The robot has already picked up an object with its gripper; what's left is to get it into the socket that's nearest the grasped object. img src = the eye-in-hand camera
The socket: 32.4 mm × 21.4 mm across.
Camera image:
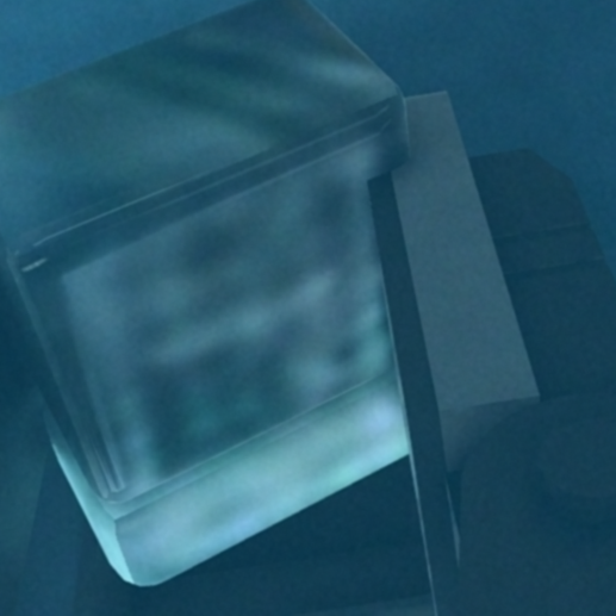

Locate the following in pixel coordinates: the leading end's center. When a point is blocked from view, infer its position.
(252, 453)

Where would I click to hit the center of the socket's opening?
(270, 530)

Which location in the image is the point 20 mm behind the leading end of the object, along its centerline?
(210, 280)

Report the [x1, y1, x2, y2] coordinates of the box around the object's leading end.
[63, 322, 447, 608]

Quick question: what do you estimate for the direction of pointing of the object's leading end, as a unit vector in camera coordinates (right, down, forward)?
[0.10, 0.72, 0.68]

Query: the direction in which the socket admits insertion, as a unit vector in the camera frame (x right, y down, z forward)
[0.13, 0.84, 0.52]

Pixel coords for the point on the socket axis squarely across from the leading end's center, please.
(241, 395)

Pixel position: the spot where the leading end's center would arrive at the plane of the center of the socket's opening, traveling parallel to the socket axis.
(283, 591)

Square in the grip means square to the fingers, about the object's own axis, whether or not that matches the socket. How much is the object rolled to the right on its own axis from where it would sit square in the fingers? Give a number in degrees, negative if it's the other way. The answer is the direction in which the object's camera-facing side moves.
24

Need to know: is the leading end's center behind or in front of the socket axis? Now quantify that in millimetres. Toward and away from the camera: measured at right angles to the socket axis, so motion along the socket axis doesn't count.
7.8 mm in front

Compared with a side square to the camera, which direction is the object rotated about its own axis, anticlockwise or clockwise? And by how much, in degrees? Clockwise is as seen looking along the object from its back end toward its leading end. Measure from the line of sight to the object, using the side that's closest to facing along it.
15° anticlockwise

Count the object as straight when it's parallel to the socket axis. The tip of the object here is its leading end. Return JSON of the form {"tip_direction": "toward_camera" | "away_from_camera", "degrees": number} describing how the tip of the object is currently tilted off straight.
{"tip_direction": "away_from_camera", "degrees": 12}

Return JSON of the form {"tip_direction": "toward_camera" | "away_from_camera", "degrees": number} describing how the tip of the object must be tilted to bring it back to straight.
{"tip_direction": "toward_camera", "degrees": 12}

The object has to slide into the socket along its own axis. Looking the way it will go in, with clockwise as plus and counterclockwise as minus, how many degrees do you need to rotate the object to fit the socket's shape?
+23°

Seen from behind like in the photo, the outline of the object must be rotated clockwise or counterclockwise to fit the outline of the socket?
clockwise
